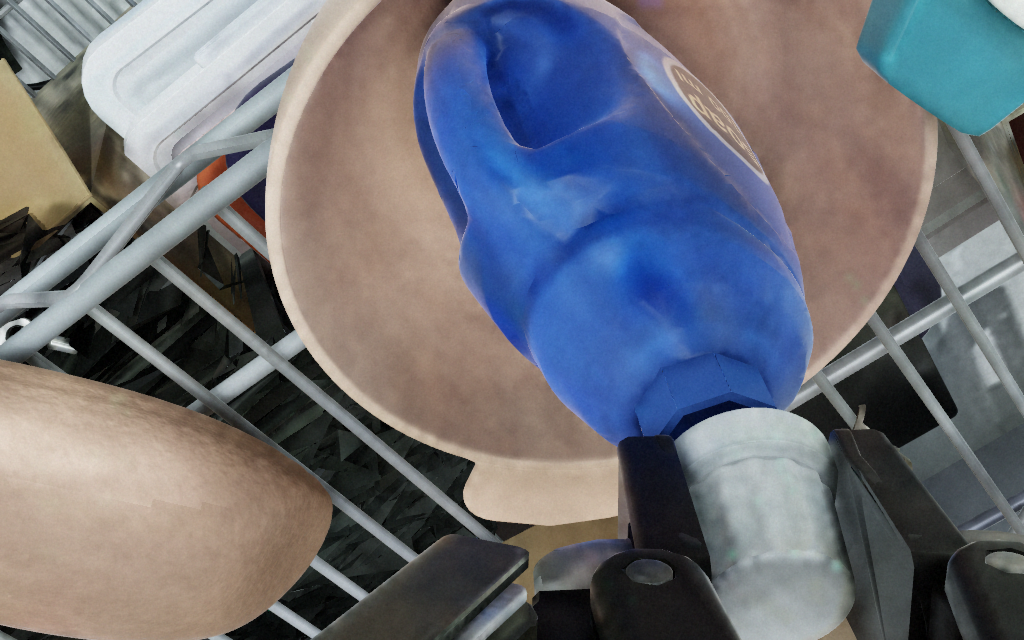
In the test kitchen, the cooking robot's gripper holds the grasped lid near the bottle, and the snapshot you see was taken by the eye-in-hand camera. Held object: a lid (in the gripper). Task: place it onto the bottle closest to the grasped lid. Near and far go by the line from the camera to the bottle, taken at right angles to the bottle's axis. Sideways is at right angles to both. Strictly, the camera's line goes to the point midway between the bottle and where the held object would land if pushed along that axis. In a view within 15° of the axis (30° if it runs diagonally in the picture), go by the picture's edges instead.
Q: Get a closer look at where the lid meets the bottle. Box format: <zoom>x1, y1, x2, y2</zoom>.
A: <zoom>530, 260, 900, 630</zoom>
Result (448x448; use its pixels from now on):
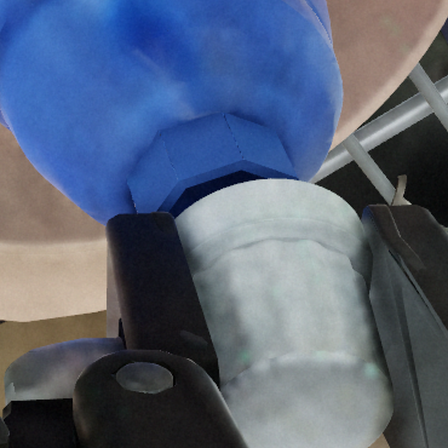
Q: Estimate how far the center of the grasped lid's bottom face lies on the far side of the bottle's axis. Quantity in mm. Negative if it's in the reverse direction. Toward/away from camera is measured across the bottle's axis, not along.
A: 3.7
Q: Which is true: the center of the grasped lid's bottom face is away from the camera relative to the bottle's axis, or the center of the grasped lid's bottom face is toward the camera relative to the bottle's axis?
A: Away
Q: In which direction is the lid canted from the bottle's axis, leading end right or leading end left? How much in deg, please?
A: 6° right
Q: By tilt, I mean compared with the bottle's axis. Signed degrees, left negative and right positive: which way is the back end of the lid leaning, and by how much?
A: -6°
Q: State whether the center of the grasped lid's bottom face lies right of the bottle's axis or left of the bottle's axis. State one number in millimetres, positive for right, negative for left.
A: 1.8
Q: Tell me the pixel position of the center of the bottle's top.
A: (227, 225)
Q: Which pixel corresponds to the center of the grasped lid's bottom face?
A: (257, 255)
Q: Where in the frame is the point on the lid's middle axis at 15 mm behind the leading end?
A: (284, 357)
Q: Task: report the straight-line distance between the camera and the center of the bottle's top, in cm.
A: 17.2 cm
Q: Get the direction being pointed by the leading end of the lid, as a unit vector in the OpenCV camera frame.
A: [-0.04, -0.63, 0.78]
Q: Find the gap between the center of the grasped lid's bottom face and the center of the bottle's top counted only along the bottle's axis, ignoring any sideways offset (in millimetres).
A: 2.5
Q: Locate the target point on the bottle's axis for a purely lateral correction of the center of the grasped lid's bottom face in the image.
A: (233, 240)
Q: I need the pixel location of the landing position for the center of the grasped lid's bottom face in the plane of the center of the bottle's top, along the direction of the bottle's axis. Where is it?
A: (250, 240)
